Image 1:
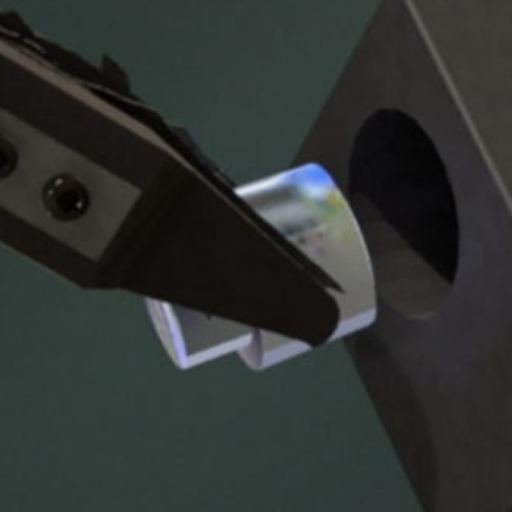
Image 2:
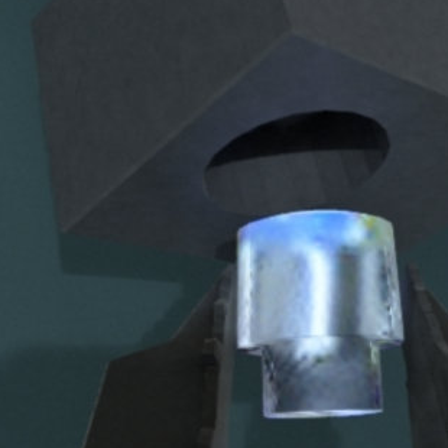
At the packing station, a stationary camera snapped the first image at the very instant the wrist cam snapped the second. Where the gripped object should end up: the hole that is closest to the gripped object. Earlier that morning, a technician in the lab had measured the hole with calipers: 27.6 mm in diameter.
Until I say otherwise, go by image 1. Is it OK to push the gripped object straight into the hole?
Not yet. Tilt the gripped object's rear end 9 degrees up in the image and 15 degrees closer to the camera, pivoting on its leading end. Move the gripped object 2.2 mm up in the image. Then guide it straight in.
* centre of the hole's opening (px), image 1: [402, 214]
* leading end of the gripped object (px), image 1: [347, 241]
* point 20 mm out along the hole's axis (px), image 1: [268, 239]
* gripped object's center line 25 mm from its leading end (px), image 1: [168, 307]
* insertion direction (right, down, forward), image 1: [0.85, -0.20, 0.49]
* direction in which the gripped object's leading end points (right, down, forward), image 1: [0.90, -0.35, 0.25]
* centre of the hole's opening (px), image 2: [296, 166]
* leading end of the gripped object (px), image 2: [314, 224]
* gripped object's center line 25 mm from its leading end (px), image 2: [323, 405]
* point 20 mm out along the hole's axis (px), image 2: [331, 292]
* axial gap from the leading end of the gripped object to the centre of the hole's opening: 8.6 mm
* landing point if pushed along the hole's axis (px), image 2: [300, 173]
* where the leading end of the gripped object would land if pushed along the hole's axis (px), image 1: [404, 230]

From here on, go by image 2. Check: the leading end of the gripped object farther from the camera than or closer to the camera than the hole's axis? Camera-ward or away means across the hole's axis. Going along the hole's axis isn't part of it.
farther

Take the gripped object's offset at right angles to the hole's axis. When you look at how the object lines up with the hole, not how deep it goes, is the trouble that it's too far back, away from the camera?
Yes
